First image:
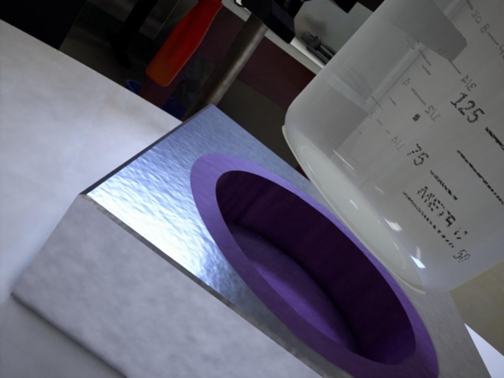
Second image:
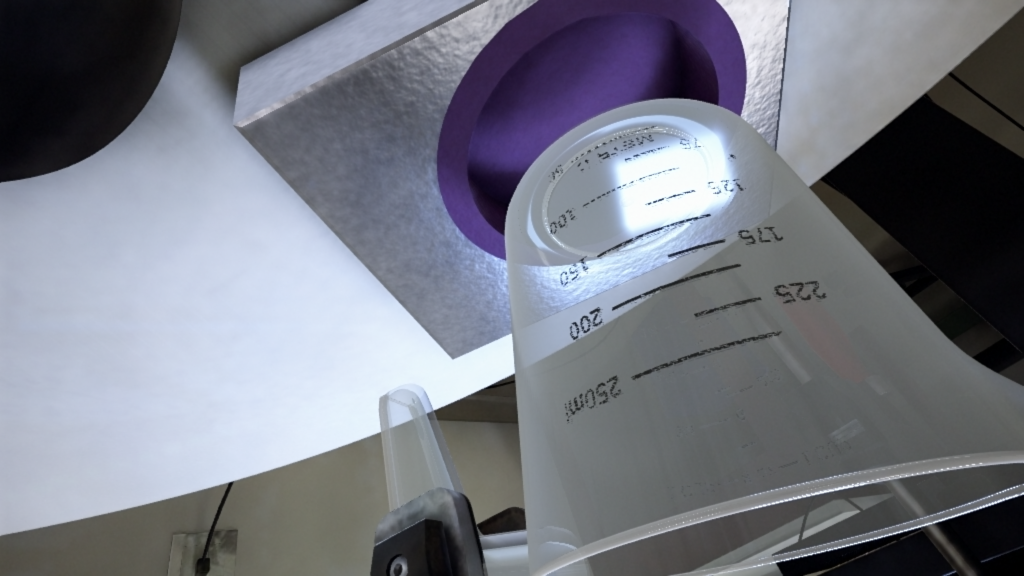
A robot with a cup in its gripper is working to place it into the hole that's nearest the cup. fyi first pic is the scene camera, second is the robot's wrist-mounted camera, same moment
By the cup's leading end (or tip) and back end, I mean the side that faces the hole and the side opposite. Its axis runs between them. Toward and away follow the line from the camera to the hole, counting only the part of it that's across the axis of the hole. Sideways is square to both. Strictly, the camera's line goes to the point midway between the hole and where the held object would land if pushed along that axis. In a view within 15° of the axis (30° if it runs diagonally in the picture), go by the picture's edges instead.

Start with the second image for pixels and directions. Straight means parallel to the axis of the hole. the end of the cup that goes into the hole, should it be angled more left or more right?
left

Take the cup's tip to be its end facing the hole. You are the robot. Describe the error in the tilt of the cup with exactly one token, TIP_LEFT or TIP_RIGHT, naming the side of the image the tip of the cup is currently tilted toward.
TIP_RIGHT

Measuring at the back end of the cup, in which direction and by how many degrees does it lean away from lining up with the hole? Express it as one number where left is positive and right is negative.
+9°

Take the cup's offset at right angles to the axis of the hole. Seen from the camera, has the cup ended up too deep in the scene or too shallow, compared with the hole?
Too deep
